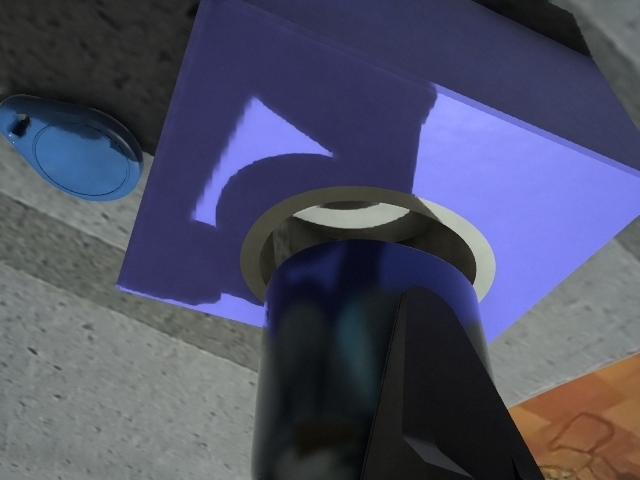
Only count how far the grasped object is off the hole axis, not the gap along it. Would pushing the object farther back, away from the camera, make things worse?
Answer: No
